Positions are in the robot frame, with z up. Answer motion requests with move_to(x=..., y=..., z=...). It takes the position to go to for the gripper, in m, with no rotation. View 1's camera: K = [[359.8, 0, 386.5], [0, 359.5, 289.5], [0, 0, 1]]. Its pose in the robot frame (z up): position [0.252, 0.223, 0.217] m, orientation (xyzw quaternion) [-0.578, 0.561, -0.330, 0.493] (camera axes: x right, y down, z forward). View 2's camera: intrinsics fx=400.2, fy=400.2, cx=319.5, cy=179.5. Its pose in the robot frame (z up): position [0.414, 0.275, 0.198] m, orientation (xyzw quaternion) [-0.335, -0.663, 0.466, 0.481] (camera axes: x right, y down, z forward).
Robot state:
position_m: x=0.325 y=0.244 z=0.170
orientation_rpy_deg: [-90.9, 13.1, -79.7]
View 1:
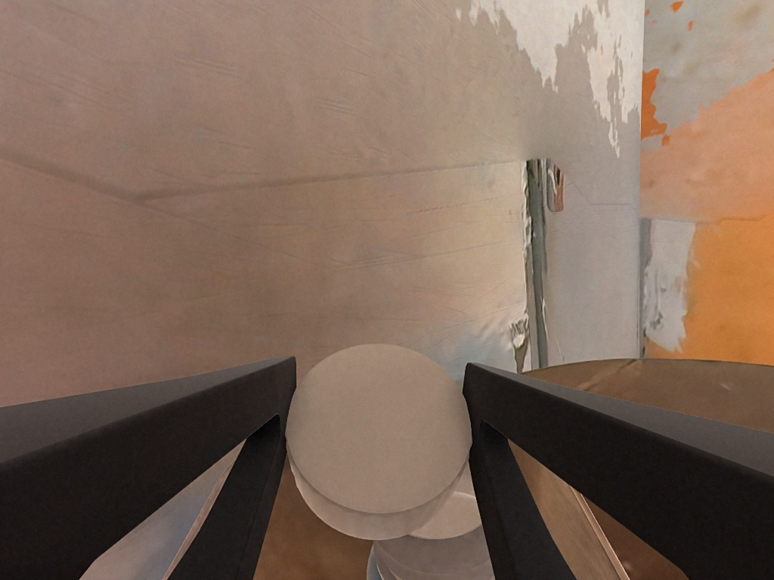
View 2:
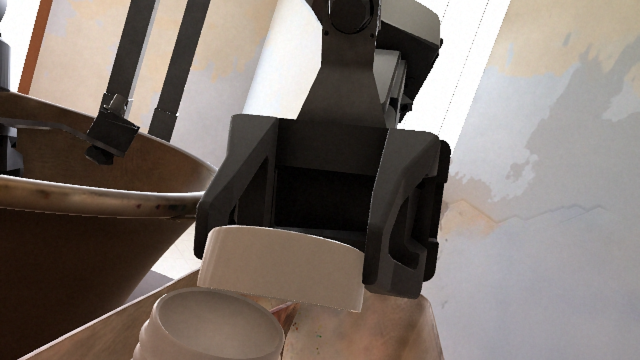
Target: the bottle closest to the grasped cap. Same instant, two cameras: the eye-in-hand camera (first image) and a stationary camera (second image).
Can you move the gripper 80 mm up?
move_to(x=0.325, y=0.244, z=0.250)
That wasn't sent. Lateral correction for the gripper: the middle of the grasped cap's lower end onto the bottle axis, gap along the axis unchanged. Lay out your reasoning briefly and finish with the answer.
Now at x=0.325 y=0.244 z=0.170
Move by x=0.001 y=-0.013 z=0.000
x: 0.325 + 0.001 = 0.326
y: 0.244 - 0.013 = 0.231
z: 0.170 + 0.000 = 0.170
So: move_to(x=0.326, y=0.231, z=0.170)
